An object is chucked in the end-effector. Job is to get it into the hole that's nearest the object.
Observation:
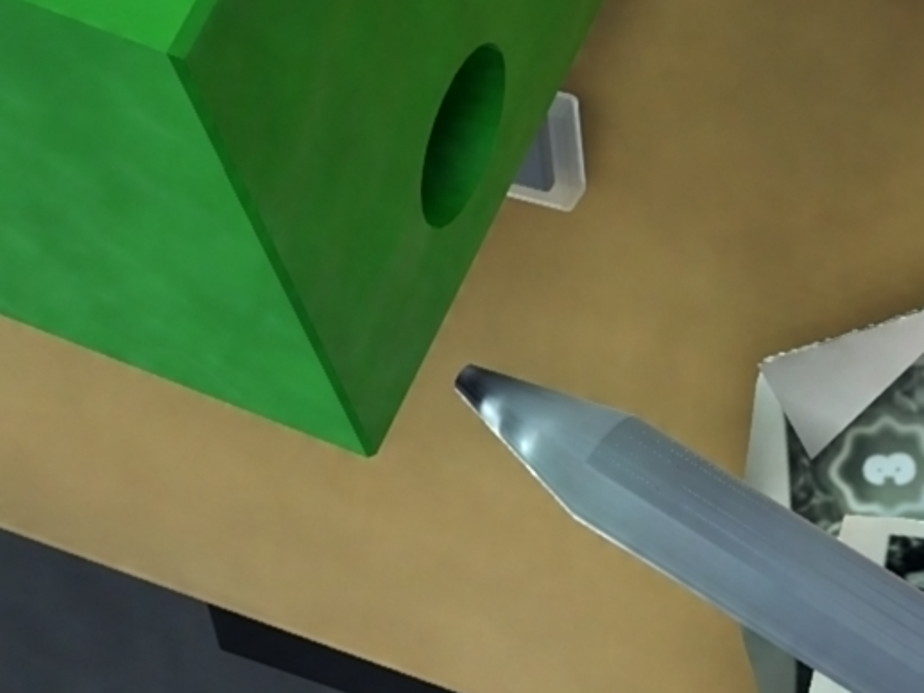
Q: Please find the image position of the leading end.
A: (463, 377)
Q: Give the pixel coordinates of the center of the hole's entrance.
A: (464, 137)
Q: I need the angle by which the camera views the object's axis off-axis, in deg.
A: 65
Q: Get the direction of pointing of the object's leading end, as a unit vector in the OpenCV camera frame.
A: [-0.82, -0.52, 0.25]
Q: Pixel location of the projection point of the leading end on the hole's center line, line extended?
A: (589, 183)
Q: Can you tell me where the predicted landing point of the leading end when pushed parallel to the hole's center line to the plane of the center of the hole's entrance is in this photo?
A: (330, 326)
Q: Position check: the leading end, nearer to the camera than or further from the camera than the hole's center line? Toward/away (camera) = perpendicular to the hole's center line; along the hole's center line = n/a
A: nearer
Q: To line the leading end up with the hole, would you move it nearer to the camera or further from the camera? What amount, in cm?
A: 1.30 cm further
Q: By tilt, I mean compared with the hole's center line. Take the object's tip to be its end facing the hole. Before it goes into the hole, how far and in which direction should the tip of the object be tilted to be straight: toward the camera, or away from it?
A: 9° toward the camera
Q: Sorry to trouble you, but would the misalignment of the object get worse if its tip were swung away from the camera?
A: Yes
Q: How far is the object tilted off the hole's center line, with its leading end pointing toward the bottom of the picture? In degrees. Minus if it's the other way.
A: -9
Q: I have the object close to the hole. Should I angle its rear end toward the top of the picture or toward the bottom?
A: Top
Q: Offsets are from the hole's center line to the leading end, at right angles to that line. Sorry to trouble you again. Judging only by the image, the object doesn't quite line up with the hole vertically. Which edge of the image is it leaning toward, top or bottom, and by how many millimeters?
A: Bottom, 15.3 mm
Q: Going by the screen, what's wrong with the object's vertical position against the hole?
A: It's low
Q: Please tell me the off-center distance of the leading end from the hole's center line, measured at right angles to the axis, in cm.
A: 2.01
